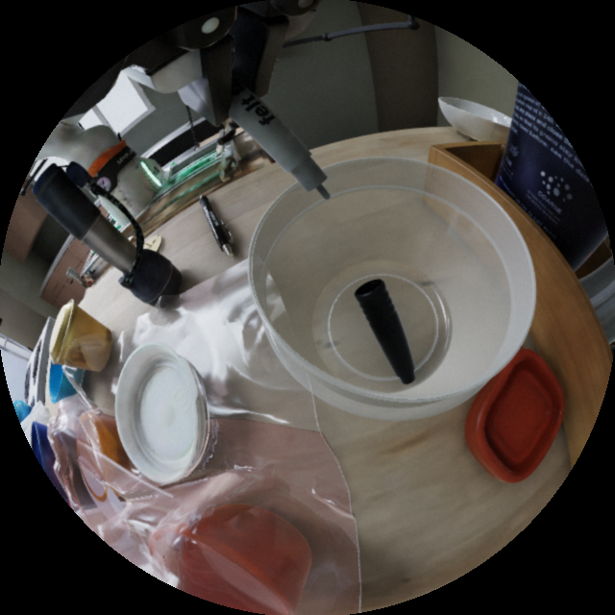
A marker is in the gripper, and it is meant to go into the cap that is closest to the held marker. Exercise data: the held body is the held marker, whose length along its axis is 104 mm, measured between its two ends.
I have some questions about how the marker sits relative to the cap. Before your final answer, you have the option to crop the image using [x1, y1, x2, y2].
[180, 80, 420, 320]
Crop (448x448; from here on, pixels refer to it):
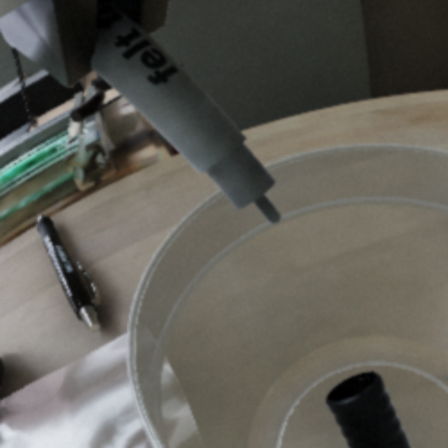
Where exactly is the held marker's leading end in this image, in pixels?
(278, 222)
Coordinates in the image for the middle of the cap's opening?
(352, 386)
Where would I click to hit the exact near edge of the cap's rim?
(355, 395)
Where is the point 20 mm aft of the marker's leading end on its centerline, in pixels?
(212, 143)
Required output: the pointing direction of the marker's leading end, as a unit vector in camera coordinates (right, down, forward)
[0.62, 0.56, 0.55]
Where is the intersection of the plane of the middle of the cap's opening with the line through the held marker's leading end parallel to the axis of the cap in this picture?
(361, 374)
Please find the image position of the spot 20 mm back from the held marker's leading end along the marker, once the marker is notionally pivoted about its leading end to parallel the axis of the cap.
(226, 142)
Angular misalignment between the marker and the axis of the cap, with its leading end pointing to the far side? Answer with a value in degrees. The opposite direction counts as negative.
22
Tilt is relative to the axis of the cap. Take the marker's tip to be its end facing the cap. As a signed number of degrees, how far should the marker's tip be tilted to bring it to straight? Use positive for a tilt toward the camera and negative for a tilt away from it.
+22°
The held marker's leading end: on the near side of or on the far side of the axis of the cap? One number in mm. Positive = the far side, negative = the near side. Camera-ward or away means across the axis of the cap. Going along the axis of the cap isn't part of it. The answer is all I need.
4.3
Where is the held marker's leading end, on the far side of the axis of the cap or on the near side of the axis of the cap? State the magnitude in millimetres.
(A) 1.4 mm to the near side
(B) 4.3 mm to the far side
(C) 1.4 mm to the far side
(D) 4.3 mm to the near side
B
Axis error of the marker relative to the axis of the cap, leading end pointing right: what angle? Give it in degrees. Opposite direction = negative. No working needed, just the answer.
7
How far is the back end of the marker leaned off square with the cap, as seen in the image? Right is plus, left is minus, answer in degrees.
-7°
